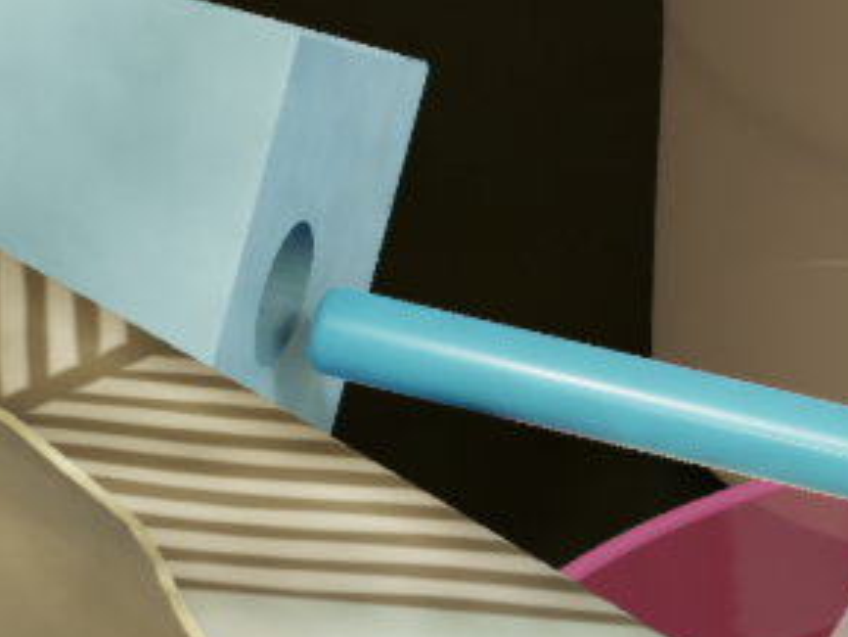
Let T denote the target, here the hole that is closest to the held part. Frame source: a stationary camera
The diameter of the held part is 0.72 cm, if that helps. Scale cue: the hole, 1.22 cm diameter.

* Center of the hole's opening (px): [284, 294]
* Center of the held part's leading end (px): [316, 327]
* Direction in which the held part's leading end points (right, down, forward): [-0.97, -0.23, 0.08]
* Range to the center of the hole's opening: 24.0 cm
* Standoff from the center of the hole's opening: 2.9 mm
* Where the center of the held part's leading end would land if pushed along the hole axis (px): [282, 317]
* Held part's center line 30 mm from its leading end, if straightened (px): [673, 431]

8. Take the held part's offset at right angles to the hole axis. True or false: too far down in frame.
True

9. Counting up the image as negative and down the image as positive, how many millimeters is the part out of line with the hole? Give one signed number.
+1.8 mm

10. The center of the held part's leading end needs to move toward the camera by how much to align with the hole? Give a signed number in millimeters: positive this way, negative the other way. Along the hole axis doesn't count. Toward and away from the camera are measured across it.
1.2

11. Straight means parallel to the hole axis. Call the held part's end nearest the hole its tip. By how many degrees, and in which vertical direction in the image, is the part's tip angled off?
3° down

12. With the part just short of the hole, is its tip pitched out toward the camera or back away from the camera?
Out toward the camera

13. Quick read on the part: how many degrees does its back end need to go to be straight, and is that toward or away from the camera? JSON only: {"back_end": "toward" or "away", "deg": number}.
{"back_end": "toward", "deg": 4}
